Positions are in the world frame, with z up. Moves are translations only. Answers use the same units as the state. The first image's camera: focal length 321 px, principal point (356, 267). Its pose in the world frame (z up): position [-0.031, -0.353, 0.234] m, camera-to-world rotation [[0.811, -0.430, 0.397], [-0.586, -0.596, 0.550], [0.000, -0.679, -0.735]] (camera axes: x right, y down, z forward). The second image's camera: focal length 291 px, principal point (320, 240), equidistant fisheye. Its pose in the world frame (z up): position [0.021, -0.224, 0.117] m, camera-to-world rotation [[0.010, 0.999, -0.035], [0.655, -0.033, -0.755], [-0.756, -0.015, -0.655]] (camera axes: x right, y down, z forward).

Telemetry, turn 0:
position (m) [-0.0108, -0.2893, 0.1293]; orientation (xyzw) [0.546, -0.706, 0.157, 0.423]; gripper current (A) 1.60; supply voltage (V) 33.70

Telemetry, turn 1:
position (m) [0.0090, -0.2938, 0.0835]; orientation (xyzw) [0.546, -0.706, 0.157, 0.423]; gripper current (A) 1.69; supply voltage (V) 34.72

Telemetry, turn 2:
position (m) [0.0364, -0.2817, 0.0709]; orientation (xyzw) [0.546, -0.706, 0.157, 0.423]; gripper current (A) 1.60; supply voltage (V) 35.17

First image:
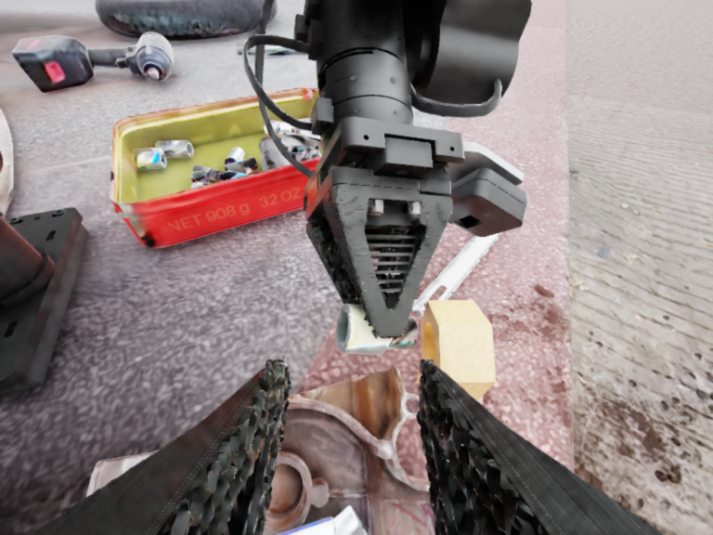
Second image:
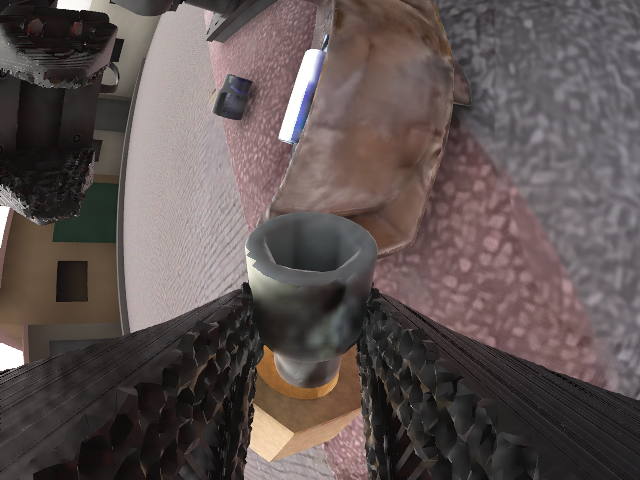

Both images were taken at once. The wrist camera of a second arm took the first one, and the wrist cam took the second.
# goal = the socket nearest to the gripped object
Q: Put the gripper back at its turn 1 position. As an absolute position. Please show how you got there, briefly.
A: Now at [0.0364, -0.2817, 0.0709]
Move by [-0.0274, -0.0121, 0.0126]
x: 0.0364 - 0.0274 = 0.0090
y: -0.2817 - 0.0121 = -0.2938
z: 0.0709 + 0.0126 = 0.0835
So: [0.0090, -0.2938, 0.0835]
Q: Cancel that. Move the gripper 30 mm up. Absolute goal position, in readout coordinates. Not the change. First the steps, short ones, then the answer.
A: Now at [0.0364, -0.2817, 0.0709]
Move by [0.0000, 0.0000, 0.0300]
x: 0.0364 + 0.0000 = 0.0364
y: -0.2817 + 0.0000 = -0.2817
z: 0.0709 + 0.0300 = 0.1009
So: [0.0364, -0.2817, 0.1009]
